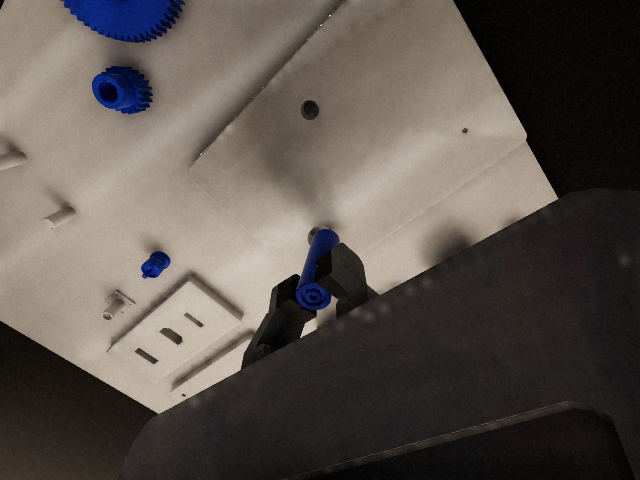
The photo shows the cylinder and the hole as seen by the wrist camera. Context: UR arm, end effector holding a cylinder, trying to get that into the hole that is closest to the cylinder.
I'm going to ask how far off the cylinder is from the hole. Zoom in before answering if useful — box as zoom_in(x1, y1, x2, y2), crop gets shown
zoom_in(260, 180, 390, 310)
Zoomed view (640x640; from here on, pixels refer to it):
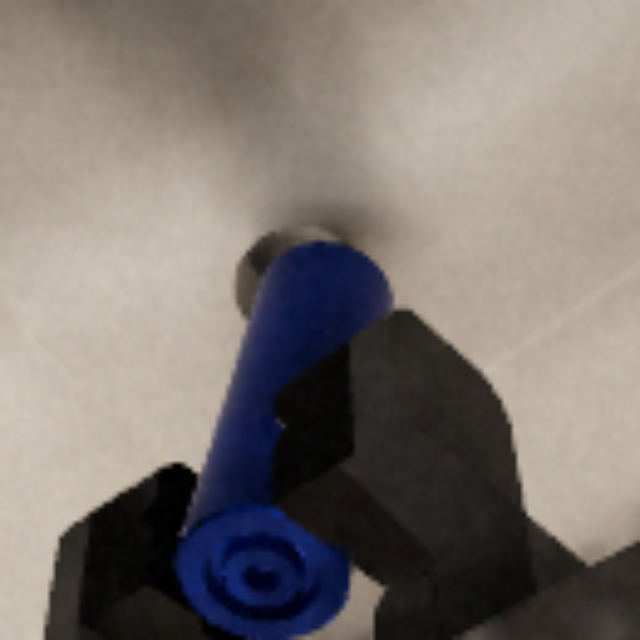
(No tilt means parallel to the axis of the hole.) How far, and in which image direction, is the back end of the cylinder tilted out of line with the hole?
5° to the left
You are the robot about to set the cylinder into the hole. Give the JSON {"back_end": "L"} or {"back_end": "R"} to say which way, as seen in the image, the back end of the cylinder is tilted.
{"back_end": "L"}
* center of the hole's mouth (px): (301, 288)
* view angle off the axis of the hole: 28°
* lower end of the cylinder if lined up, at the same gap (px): (298, 322)
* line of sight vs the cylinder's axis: 32°
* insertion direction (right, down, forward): [0.05, -0.47, 0.88]
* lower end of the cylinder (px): (326, 299)
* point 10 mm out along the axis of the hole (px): (297, 328)
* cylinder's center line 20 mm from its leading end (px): (303, 395)
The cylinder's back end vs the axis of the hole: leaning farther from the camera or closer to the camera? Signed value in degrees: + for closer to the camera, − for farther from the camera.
-3
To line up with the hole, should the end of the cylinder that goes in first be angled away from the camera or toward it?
away
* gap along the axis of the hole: 8.5 mm
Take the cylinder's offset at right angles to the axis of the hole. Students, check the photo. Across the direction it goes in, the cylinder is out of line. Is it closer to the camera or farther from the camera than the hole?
Closer
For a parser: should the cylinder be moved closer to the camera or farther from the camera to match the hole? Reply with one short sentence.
It should be moved farther from the camera.
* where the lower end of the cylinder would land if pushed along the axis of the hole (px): (328, 266)
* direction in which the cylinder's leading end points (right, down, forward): [0.14, -0.51, 0.85]
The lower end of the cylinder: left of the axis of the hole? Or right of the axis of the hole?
right
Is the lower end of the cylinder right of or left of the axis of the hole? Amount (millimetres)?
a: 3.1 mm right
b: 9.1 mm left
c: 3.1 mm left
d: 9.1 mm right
a
